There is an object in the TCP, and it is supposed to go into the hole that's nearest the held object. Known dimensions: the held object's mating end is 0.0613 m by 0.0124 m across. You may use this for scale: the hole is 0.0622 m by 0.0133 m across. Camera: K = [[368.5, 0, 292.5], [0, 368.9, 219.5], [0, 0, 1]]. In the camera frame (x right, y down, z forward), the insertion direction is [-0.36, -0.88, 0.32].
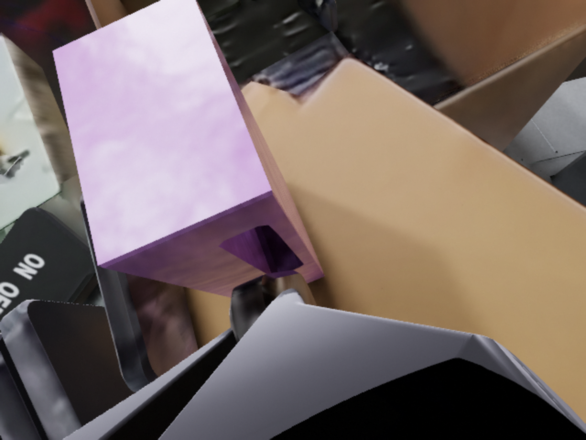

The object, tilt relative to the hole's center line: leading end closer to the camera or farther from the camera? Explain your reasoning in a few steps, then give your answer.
If it were straight, the object would be seen about 78° from end-on
It's seen about 87° from end-on
Its rear end leans 87 - 78 = 9° farther from the camera, so its leading end points closer to the camera
Final answer: Closer

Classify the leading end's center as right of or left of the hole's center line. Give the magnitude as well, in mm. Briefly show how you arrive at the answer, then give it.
Leading end at (269, 276), hole at (271, 257)
Gap along the axis ≈ 5.6 mm
Pushed straight in, it lands at (262, 259)
Its miss has a component of 8.8 px left
Scale that way ≈ 3.28 px/mm
Offset = 8.8 / 3.28 = 2.7 mm
Final answer: Left, 2.7 mm

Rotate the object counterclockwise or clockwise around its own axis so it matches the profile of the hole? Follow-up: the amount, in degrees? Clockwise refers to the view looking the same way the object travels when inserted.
Clockwise, 4°
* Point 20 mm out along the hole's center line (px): (295, 319)
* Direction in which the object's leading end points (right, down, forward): [-0.39, -0.91, 0.16]
